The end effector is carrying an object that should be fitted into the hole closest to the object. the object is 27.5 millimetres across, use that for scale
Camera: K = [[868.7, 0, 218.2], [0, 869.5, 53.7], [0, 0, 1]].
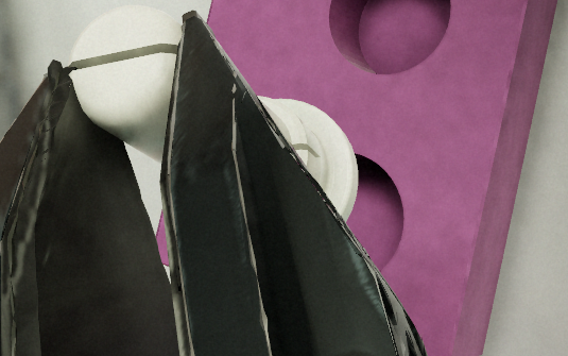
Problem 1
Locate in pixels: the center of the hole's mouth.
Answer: (341,216)

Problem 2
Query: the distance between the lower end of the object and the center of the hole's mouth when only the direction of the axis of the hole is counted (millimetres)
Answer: 62.3 mm

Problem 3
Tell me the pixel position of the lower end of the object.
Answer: (282,183)

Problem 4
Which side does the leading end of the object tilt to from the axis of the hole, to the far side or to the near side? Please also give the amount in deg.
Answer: Far side, 6°

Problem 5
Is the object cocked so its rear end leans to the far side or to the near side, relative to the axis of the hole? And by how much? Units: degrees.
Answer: Near side, 6°

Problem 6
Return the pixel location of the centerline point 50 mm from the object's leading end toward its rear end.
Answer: (149,82)

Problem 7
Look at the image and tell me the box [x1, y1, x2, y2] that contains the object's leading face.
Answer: [209, 108, 360, 264]

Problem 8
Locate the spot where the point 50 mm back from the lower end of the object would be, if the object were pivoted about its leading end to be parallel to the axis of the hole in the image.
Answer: (100,164)

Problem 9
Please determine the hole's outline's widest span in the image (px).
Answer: 131 px

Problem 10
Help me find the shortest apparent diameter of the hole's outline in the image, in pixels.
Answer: 119 px

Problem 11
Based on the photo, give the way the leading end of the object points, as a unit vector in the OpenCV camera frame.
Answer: [0.39, 0.38, 0.84]

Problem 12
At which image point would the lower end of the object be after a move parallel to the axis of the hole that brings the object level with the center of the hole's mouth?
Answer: (402,197)

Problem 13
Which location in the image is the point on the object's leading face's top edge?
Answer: (292,108)

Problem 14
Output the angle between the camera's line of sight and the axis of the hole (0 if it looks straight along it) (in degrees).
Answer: 23°

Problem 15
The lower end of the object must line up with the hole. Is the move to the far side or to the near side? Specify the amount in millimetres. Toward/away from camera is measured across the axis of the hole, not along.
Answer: Far side, 15.0 mm
